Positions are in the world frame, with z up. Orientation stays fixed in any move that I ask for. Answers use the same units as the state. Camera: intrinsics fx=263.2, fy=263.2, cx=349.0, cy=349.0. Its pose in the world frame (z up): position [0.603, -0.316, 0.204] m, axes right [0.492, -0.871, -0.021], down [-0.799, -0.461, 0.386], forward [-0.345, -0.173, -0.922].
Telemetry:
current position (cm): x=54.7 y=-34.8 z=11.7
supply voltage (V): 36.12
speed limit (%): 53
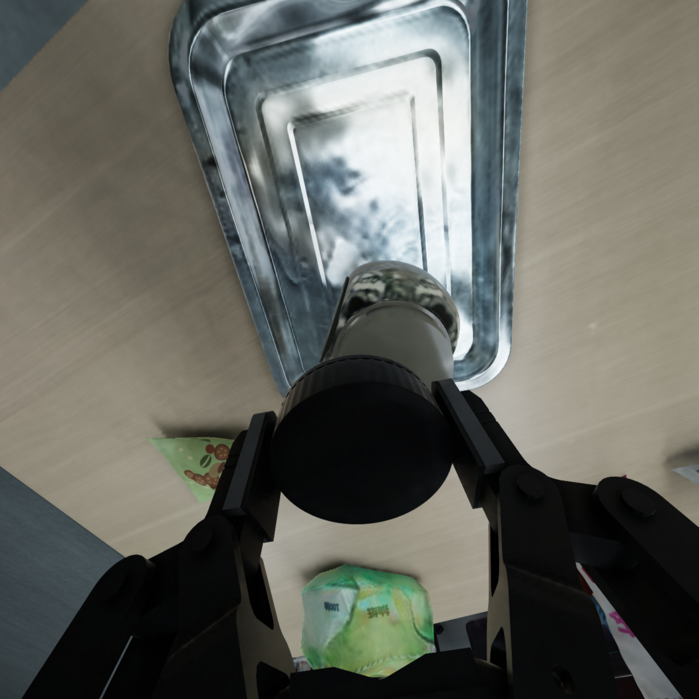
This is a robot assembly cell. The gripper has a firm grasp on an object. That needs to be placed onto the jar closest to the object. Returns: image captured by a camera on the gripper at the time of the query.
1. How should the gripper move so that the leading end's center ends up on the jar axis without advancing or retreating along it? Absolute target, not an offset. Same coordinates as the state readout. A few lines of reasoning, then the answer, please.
Now at x=54.7 y=-34.8 z=11.7
Move by x=1.9 y=-1.0 z=0.0
x: 54.7 + 1.9 = 56.6
y: -34.8 - 1.0 = -35.8
z: 11.7 + 0.0 = 11.7
Final answer: x=56.6 y=-35.8 z=11.7

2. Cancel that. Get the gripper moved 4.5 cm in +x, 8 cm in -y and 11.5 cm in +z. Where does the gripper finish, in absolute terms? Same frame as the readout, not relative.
x=59.2 y=-42.8 z=23.2
